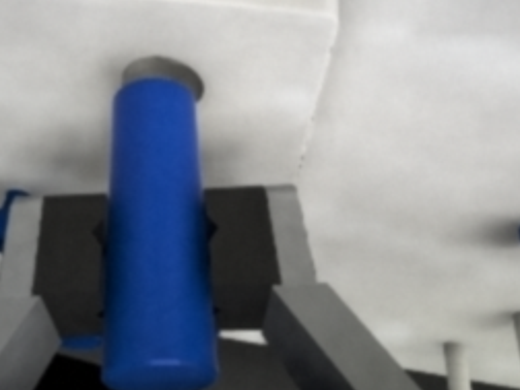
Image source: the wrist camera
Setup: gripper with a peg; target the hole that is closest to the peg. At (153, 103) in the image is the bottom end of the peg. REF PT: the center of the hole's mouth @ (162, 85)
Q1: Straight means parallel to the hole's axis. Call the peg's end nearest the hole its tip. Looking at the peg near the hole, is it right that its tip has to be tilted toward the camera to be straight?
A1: Yes
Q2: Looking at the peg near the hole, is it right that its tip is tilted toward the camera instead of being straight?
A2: No
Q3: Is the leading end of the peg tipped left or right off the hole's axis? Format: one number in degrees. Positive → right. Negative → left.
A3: -11
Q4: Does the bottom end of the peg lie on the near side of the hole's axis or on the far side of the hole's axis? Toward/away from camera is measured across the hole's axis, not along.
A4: Near side
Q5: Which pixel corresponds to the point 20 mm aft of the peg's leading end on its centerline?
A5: (155, 195)
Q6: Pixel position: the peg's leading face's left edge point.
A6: (112, 100)
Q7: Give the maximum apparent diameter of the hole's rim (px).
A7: 82 px
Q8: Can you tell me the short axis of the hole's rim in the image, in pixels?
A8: 52 px
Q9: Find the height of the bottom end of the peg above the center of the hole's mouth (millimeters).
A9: 8 mm
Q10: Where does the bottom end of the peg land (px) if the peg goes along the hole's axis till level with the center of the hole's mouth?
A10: (160, 74)
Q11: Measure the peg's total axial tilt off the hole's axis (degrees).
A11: 12°
